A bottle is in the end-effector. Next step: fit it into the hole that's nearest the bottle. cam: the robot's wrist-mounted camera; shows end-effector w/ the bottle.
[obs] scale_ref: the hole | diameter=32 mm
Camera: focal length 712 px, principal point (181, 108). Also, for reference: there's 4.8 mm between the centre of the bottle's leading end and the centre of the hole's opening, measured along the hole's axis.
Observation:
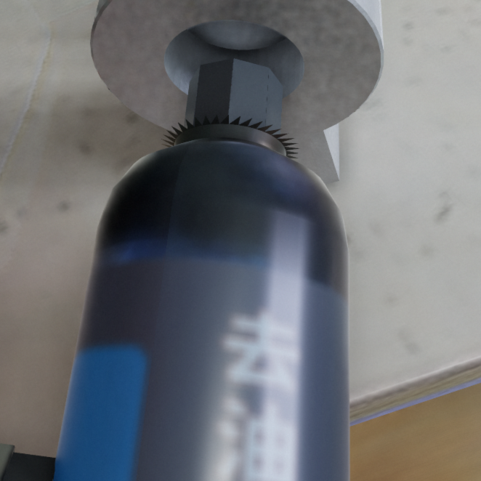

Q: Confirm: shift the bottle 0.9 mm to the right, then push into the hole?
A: No. That move goes the wrong way. Tilt the bottle's tail end 6° nearer to the camera, pivoting on its leading end. Shift the bottle 0.9 mm to the left. Then guide it straight in.
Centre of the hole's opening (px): (233, 67)
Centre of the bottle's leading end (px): (235, 84)
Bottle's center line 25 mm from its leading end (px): (226, 187)
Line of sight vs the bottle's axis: 59°
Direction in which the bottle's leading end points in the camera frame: [0.11, -0.87, 0.48]
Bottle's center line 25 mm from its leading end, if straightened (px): (227, 181)
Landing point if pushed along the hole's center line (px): (237, 67)
